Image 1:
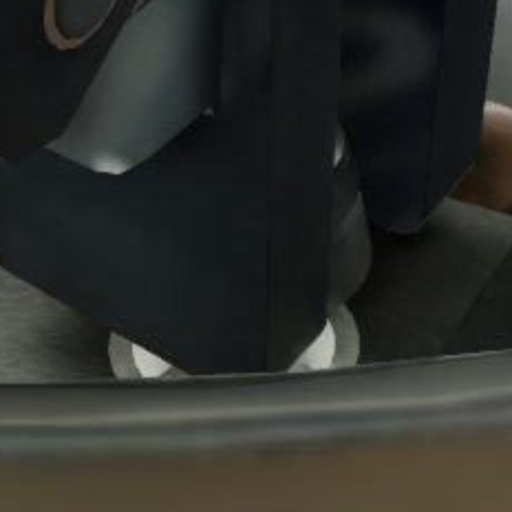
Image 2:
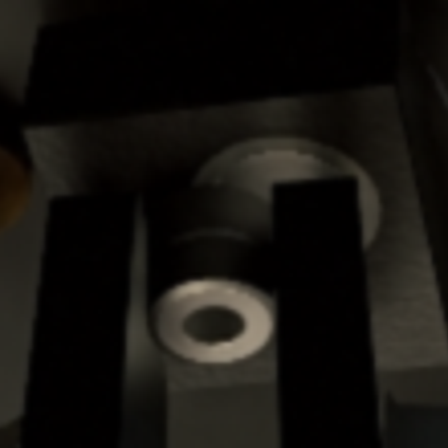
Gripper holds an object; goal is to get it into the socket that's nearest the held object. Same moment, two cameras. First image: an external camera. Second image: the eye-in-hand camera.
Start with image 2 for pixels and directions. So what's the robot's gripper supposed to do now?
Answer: Swing the object's back end 5° left and 4° towards the camera, pivoting on its leading end. Shift the object 5 mm right and 1 mm towards the camera. Then slide it straight in.
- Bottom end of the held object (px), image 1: [284, 267]
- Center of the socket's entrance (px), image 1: [232, 343]
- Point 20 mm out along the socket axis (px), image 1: [212, 89]
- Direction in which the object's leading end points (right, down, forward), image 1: [0.28, 0.80, 0.53]
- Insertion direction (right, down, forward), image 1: [0.17, 0.82, 0.55]
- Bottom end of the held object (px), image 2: [213, 228]
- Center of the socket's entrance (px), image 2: [283, 210]
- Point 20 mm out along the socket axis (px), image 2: [269, 392]
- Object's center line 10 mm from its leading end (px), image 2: [214, 324]
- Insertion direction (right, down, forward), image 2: [0.08, -0.70, 0.71]
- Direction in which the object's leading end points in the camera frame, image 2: [0.00, -0.76, 0.65]
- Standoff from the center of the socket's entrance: 2 mm
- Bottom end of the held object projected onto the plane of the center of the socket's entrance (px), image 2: [215, 208]
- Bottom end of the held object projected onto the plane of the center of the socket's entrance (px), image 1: [286, 295]
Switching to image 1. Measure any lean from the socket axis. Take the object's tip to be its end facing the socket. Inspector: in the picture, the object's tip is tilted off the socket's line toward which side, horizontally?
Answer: Right
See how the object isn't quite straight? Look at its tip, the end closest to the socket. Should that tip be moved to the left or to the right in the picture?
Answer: Left
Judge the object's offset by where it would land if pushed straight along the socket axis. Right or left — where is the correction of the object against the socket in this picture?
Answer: Left
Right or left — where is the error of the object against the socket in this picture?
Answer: Right
